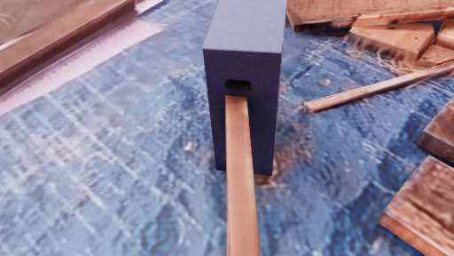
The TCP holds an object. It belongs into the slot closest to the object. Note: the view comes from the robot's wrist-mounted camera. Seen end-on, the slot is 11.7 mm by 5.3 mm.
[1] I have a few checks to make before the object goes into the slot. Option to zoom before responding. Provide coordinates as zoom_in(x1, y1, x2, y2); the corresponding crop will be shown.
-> zoom_in(190, 70, 290, 170)
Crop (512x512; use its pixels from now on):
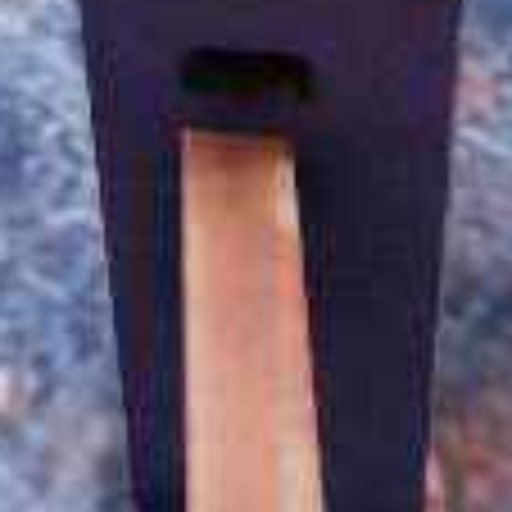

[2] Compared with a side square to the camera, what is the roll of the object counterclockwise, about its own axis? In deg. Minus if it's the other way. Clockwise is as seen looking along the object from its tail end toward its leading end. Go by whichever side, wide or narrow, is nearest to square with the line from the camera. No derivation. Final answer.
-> -12

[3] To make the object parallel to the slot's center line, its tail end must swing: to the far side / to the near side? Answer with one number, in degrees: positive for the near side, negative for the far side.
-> 1

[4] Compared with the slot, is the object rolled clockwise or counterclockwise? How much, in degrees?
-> Clockwise, 12°

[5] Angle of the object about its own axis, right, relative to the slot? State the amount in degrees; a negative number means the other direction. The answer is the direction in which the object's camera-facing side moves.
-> 12

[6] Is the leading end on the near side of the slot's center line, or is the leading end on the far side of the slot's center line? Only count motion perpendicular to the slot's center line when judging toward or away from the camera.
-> Far side

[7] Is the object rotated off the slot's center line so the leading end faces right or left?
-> Left

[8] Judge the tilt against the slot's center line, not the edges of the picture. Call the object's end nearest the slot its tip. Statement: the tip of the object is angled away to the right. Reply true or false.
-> false
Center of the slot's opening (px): (245, 74)
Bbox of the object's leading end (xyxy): [181, 128, 290, 145]
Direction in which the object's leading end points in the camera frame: [-0.01, -0.76, 0.65]
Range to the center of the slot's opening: 17.2 cm
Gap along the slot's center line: 2.0 mm
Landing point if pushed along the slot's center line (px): (239, 123)
